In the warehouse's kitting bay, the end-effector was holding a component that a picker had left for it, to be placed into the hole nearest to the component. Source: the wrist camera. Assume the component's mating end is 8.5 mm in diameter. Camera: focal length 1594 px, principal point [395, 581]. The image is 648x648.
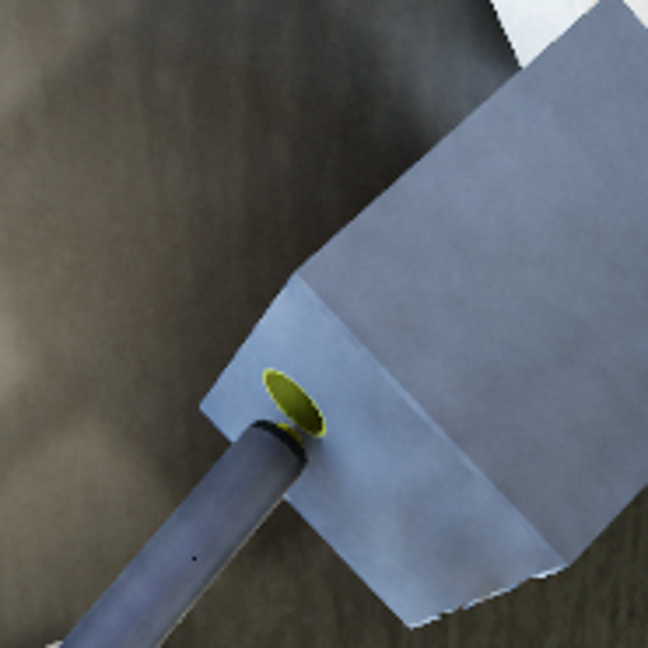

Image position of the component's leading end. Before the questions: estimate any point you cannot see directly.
[291, 431]
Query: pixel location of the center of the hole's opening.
[294, 403]
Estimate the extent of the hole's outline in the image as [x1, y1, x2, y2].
[265, 371, 323, 433]
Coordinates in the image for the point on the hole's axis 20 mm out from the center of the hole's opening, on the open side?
[173, 516]
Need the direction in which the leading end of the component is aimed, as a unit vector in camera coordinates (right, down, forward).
[0.56, -0.73, 0.39]
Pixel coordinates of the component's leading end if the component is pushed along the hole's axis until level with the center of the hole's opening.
[301, 421]
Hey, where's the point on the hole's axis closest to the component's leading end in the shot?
[283, 413]
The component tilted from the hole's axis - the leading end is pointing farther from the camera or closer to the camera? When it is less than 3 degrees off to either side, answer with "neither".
Farther
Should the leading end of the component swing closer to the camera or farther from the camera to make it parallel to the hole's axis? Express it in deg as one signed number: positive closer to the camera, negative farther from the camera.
5
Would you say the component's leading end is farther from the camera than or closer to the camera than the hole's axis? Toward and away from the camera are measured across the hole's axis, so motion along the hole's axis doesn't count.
Farther
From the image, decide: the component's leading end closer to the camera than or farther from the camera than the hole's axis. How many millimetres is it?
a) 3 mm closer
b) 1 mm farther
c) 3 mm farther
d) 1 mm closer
c
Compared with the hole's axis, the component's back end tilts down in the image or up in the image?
Down
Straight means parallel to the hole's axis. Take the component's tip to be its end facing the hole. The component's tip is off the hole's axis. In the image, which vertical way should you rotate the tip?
Down
